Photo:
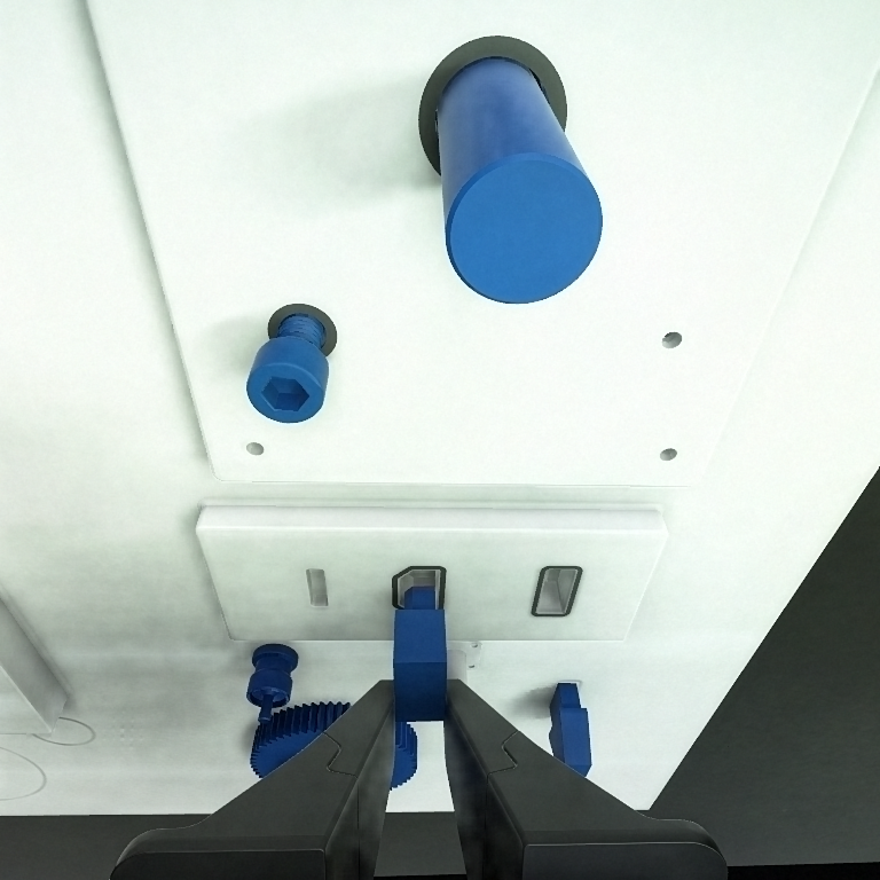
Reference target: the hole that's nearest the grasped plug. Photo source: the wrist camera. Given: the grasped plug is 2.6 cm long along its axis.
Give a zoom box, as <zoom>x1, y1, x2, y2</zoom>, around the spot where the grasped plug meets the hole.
<zoom>330, 510, 580, 760</zoom>
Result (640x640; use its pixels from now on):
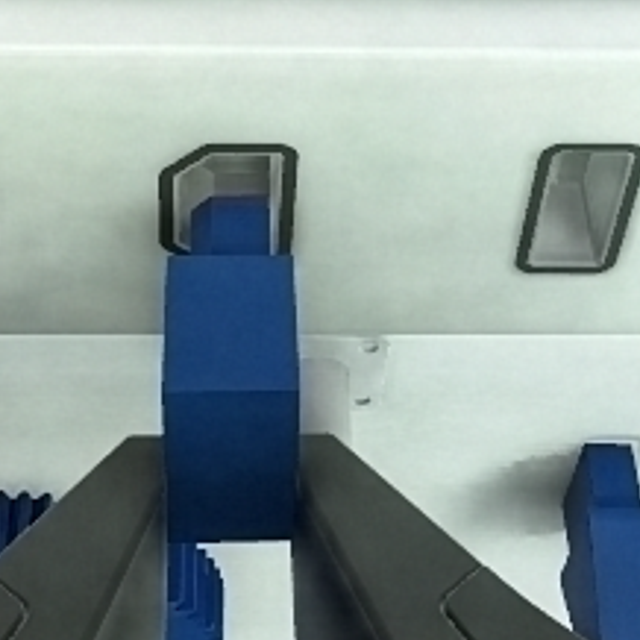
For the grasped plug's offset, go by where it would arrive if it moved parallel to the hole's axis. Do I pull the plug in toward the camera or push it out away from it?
Pull it in toward the camera, 1.7 mm.
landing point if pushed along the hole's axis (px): (230, 221)
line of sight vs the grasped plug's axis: 46 degrees
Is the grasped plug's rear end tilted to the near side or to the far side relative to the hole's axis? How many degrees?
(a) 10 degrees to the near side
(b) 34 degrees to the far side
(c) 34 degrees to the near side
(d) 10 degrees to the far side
a
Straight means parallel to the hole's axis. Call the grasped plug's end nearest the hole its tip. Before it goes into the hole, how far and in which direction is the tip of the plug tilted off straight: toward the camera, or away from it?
10° away from the camera
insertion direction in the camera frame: [-0.02, -0.66, 0.75]
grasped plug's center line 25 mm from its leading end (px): (231, 458)
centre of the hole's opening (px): (229, 212)
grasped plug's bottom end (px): (229, 254)
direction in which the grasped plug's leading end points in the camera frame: [-0.03, -0.52, 0.85]
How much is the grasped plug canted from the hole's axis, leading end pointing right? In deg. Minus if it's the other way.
0
